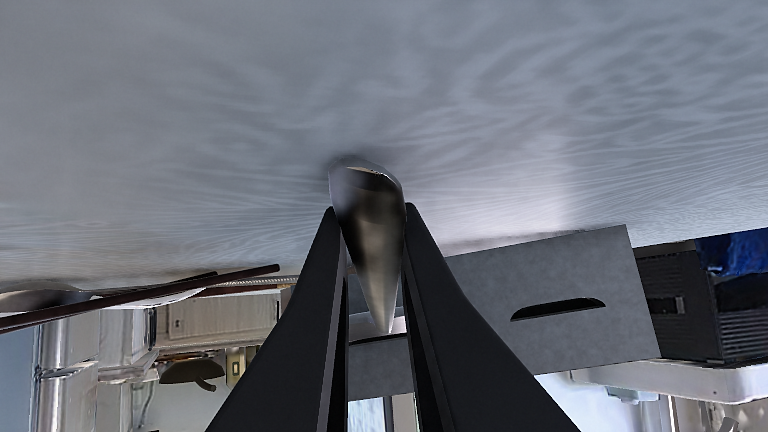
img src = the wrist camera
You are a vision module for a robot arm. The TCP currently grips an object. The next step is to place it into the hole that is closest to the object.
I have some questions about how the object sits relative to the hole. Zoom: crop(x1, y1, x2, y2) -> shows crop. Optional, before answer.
crop(170, 122, 480, 432)
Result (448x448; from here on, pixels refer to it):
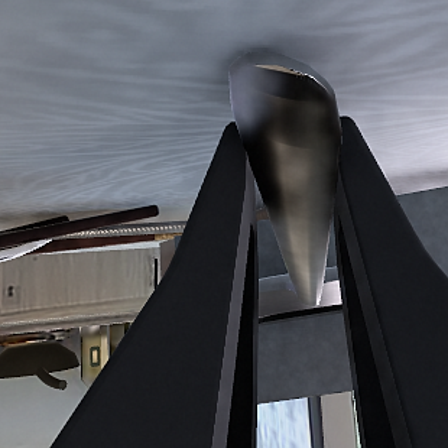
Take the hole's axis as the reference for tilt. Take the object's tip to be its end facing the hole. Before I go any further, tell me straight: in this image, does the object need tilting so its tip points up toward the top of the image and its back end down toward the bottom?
Yes
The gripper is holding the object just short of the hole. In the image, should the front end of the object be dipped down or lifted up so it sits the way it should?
up
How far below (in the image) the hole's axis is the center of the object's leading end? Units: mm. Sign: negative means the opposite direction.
-0.6
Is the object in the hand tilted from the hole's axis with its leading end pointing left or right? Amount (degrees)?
9.5° left
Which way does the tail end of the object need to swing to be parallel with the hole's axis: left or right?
Left
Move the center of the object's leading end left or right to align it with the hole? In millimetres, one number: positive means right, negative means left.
-0.8
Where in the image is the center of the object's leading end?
x=307, y=309
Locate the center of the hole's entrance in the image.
x=309, y=309
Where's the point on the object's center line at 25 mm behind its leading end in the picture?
x=306, y=296
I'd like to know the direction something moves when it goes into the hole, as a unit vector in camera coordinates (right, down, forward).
[0.18, 0.16, 0.97]
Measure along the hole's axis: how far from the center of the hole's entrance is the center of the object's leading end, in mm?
Can't tell exactly from nearly end-on: probably 0 to 15 mm. A side view would help.
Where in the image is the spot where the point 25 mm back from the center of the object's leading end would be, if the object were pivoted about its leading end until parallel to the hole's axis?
x=290, y=316
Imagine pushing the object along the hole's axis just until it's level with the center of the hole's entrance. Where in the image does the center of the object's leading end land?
x=311, y=307
